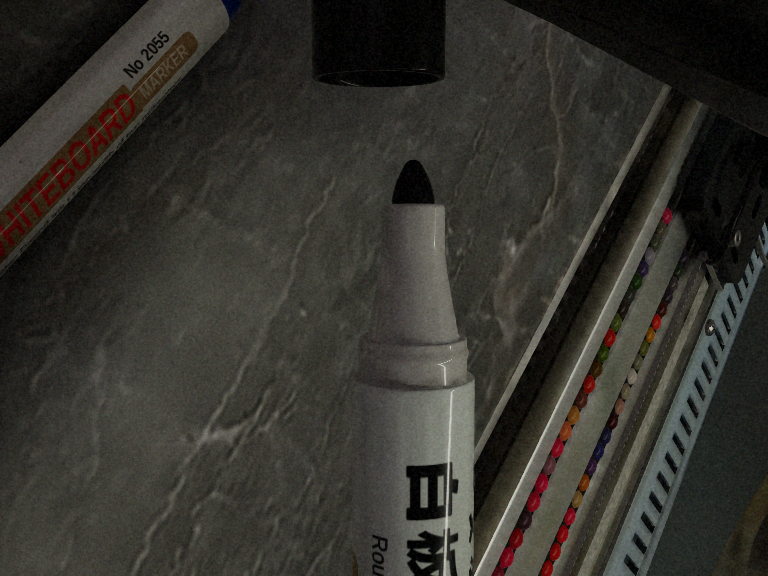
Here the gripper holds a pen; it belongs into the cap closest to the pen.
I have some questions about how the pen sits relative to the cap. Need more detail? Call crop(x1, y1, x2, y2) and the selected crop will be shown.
crop(180, 40, 650, 510)
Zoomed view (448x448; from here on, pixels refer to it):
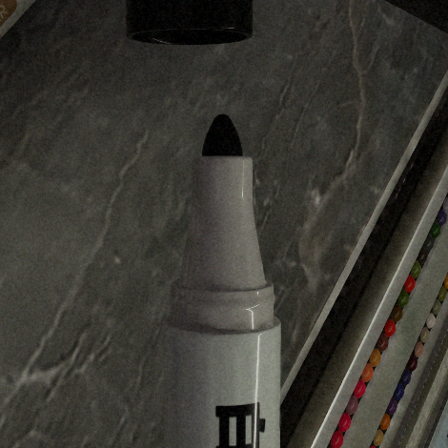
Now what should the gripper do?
Tilt the pen's tail end 4° to the far side, pivoting on its leading end. Shift the pen 4 mm left. Then push it straight in.
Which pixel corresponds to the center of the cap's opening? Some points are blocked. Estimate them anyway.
(189, 37)
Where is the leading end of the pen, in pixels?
(222, 113)
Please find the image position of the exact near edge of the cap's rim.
(187, 29)
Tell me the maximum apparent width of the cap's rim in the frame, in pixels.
110 px
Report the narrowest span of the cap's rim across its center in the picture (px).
15 px
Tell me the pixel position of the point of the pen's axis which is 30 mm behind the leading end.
(221, 372)
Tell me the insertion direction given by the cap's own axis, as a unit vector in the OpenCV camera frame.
[0.00, -0.99, -0.17]
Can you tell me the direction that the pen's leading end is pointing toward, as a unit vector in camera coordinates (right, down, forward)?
[0.00, -1.00, -0.10]
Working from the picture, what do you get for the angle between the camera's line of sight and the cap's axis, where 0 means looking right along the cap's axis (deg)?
83°
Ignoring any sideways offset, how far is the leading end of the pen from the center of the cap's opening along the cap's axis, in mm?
8 mm
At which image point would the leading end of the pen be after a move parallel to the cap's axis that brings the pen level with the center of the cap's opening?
(222, 37)
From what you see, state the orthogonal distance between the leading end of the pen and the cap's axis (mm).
4 mm
